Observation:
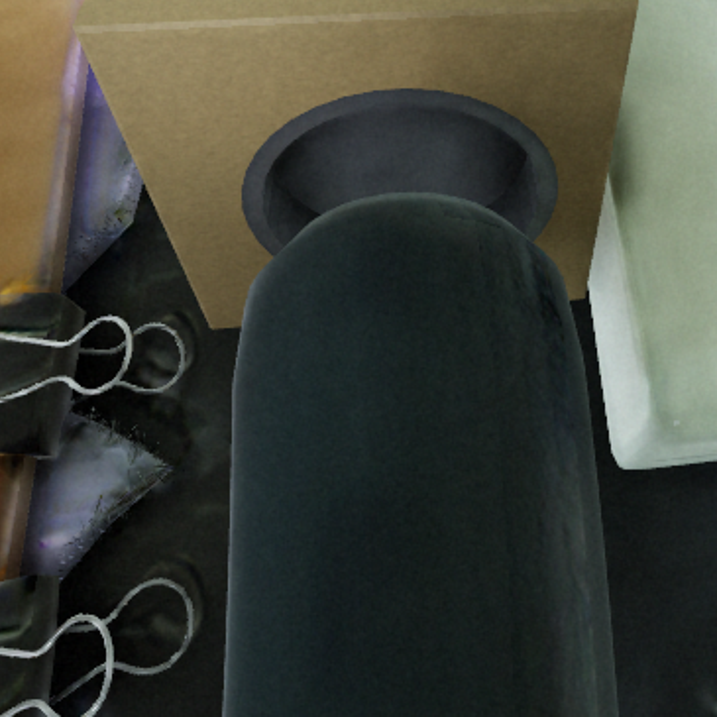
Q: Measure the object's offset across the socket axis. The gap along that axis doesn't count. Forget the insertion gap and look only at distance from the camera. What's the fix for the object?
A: Move it away from the camera.
